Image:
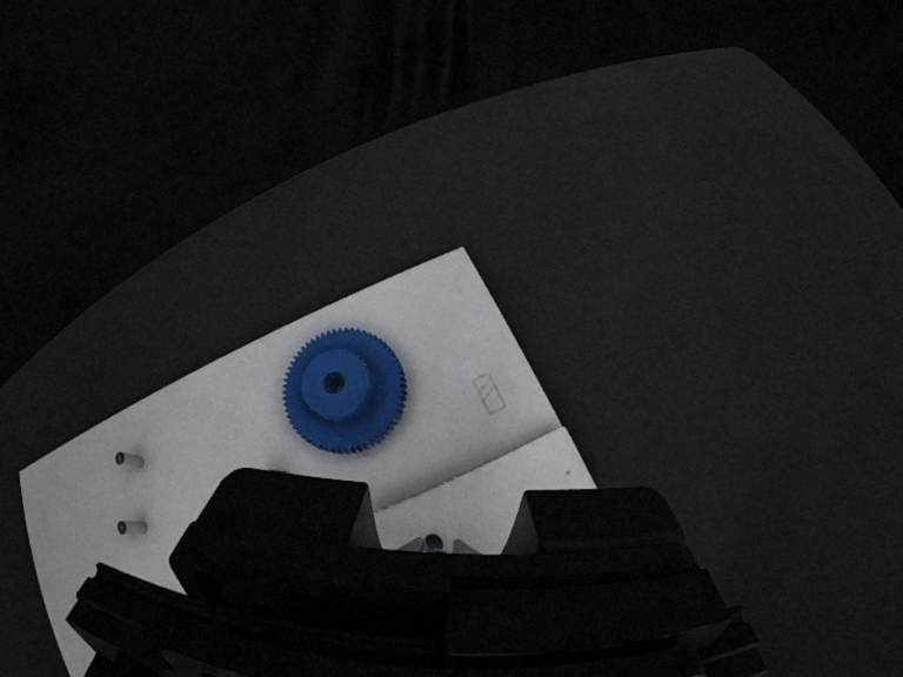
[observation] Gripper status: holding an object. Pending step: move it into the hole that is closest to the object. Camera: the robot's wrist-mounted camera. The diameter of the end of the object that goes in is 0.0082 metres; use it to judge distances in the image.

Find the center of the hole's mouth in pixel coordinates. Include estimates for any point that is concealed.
[432, 544]

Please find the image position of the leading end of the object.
[435, 555]

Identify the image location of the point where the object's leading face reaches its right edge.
[444, 555]

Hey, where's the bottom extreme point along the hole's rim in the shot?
[432, 554]

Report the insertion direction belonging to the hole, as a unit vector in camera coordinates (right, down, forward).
[0.05, 0.35, 0.93]

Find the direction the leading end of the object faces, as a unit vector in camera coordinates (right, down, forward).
[-0.06, 0.36, 0.93]

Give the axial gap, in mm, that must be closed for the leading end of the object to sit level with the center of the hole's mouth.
Hard to tell when looking along the axis: about 0 to 18 mm. A side view would help.

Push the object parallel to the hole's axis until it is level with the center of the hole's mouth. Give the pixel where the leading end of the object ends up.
[435, 555]

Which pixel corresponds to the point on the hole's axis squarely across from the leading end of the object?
[432, 544]

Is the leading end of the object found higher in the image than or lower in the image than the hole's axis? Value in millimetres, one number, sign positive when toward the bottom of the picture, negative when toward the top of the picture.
4.9
